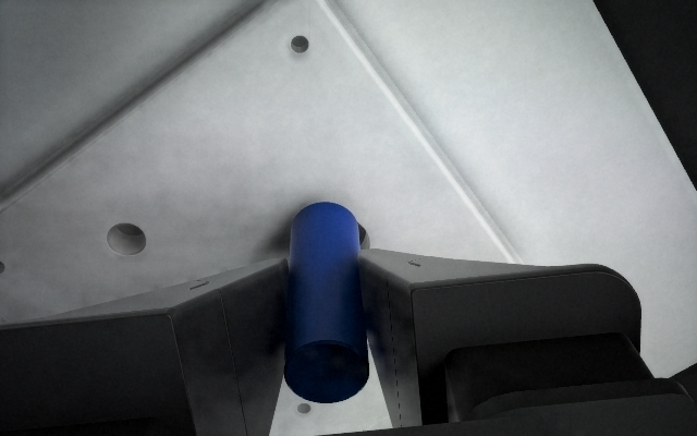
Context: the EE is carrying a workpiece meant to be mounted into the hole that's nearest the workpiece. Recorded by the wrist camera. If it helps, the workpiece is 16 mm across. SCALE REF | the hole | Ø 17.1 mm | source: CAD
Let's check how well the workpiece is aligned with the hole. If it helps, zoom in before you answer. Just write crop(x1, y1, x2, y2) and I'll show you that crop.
crop(160, 20, 510, 370)
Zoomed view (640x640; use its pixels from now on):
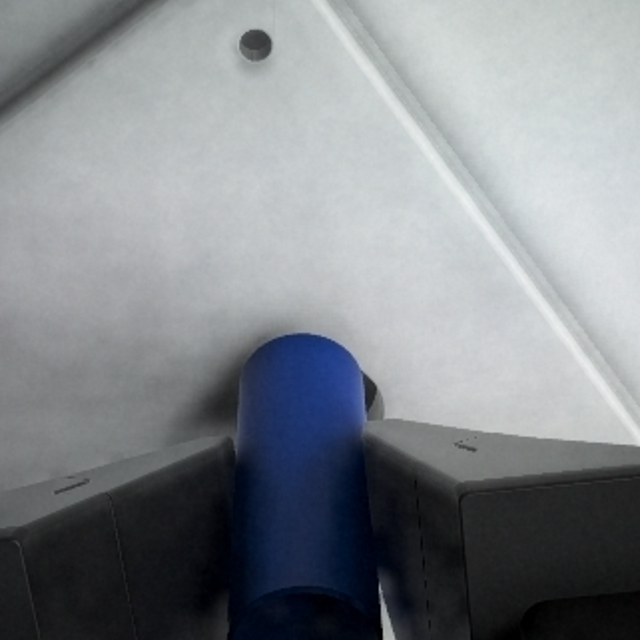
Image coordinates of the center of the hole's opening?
(318, 415)
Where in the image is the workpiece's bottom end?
(301, 384)
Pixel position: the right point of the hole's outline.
(383, 407)
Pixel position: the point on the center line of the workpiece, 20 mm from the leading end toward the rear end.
(302, 476)
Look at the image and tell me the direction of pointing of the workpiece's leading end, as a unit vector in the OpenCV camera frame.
[-0.03, -0.54, 0.84]
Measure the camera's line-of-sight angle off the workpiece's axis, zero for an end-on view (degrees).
33 degrees
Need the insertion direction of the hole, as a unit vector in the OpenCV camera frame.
[-0.08, -0.50, 0.86]
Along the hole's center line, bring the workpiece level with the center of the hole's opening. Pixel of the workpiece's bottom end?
(300, 375)
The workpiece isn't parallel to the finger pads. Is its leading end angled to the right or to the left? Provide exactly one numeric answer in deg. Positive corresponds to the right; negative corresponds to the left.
0
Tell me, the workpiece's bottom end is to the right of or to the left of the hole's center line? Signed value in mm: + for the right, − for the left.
-1.7
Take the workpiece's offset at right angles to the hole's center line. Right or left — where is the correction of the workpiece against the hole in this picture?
Right
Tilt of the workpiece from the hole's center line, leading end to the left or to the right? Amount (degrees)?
Right, 3 degrees
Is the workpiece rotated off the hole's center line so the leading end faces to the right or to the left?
Right
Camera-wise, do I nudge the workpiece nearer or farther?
farther
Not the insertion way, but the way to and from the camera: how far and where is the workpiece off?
6.5 mm too close to the camera
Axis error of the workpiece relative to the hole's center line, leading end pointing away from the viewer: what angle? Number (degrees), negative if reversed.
-2
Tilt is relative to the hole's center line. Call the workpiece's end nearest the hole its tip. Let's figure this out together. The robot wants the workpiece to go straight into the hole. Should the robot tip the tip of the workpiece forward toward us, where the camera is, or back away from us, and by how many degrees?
Back away from us, 2 degrees.
